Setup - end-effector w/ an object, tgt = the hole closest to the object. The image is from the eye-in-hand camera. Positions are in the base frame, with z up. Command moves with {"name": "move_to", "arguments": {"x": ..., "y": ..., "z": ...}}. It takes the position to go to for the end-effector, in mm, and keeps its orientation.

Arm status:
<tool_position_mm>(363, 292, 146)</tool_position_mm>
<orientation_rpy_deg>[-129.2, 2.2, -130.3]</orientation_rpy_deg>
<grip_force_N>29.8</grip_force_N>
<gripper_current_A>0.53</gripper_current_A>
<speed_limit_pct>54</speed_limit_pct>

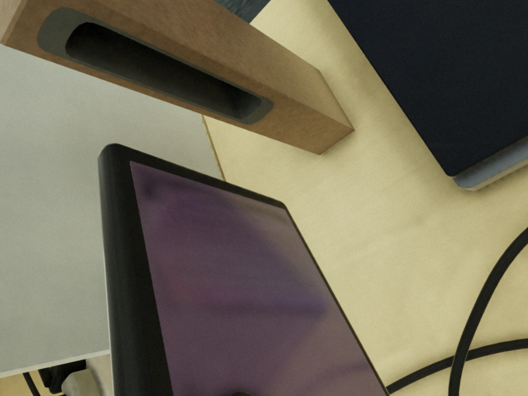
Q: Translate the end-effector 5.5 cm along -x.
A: {"name": "move_to", "arguments": {"x": 308, "y": 292, "z": 146}}
